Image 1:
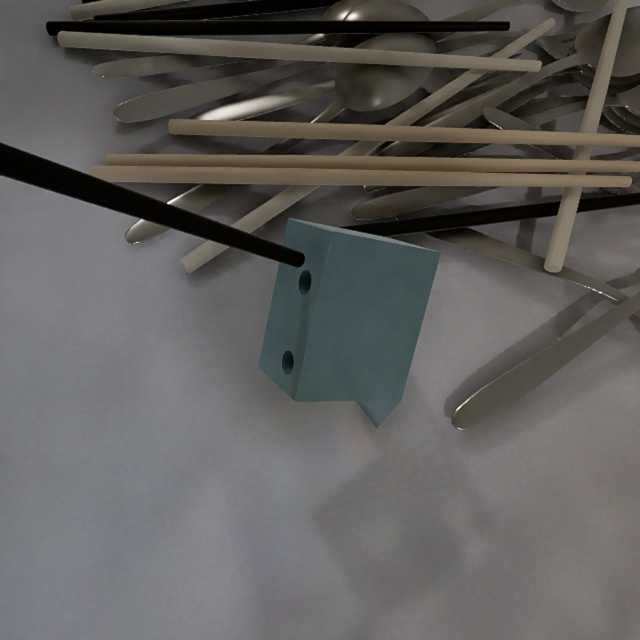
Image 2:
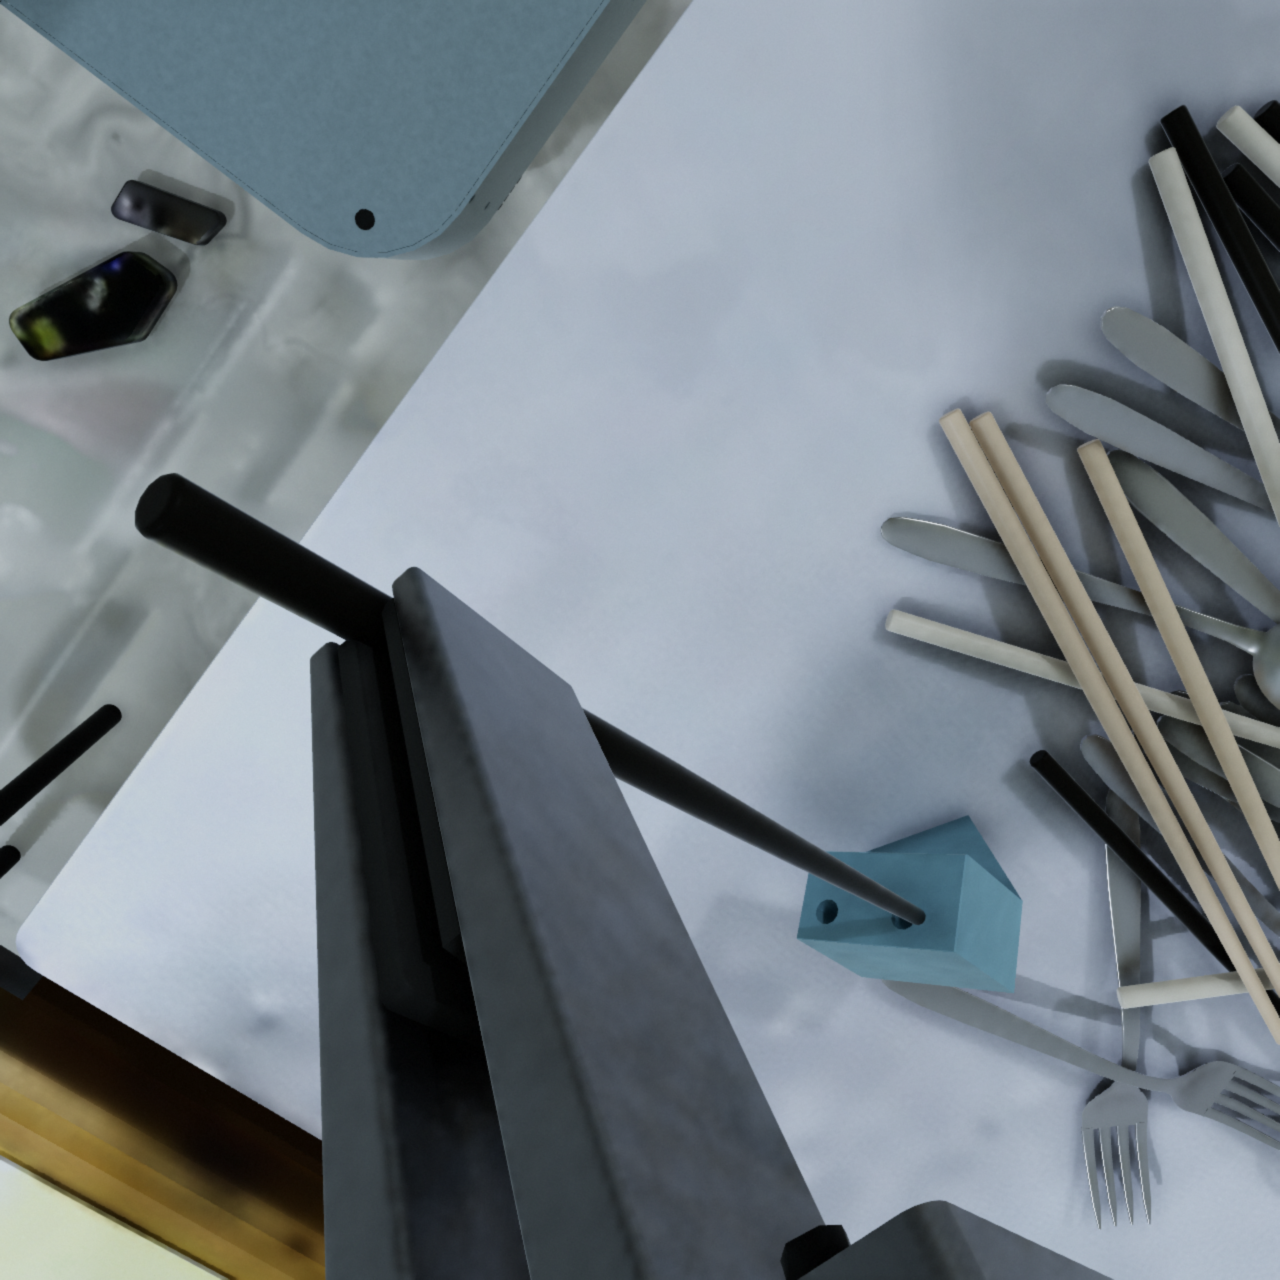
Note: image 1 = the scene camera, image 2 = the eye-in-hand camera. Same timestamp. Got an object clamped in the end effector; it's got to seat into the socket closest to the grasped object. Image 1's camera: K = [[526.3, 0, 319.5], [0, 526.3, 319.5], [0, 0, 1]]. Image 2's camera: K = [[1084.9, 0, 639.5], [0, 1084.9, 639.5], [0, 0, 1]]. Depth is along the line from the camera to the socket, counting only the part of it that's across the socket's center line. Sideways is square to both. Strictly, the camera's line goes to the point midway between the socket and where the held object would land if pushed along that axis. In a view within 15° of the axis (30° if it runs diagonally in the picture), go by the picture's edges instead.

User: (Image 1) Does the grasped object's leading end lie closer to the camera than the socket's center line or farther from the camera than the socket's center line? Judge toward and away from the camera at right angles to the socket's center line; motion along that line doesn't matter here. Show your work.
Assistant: Image 1: leading end at (301, 260), socket at (304, 282)
Image 2: leading end at (918, 917), socket at (903, 916)
Let g be the gap along the axis, d the offset away from image 1's camera, and s the offset downward in image 1
s ≈ -5.9 mm
In image 1 it looks 1.8 mm out along the axis: 0.87 g + 0.5 d + 0.01 s = 1.8
In image 2 it looks -2.2 mm across the axis (down is positive): -0.8 d + 0.6 s = -2.2
Solving: g = 3.1 mm, d = -1.7 mm
Answer: Closer
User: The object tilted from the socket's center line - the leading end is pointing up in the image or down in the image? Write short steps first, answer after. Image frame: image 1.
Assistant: Leading end at (301, 260)
50 mm back along its center line: (126, 201)
If it were straight, that would be at (111, 231)
The difference has a component of 29.9 px up in the image
At about 4.55 px/mm, that's 29.9 / 4.55 = 6.6 mm
Its tail end leans asin(6.6 / 50) = 8° that way, so its leading end points down in the image
Answer: Down
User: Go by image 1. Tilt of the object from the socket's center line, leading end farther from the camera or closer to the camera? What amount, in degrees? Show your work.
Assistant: If it were straight, the object would be seen about 61° from end-on
It's seen about 52° from end-on
Its tail end leans 61 - 52 = 9° closer to the camera, so its leading end points farther from the camera
Answer: 9° farther
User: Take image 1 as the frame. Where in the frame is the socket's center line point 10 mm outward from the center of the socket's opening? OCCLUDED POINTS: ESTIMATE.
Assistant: (273, 278)
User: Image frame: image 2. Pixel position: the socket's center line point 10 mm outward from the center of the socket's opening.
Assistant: (886, 904)
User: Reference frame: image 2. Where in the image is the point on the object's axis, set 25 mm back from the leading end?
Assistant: (887, 900)
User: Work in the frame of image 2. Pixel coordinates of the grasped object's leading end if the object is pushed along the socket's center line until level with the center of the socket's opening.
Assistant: (923, 920)
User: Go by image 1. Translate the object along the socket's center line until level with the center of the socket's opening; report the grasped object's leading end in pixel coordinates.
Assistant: (310, 261)
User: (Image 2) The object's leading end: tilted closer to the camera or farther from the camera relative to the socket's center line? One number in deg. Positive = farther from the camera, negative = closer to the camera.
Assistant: 11
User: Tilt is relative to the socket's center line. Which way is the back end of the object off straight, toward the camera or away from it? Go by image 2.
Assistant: Toward the camera, by 11°.
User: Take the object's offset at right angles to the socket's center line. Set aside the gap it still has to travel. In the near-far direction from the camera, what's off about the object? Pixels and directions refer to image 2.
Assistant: It's too near the camera.
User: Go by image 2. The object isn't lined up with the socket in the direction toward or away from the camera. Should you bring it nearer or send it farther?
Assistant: Farther
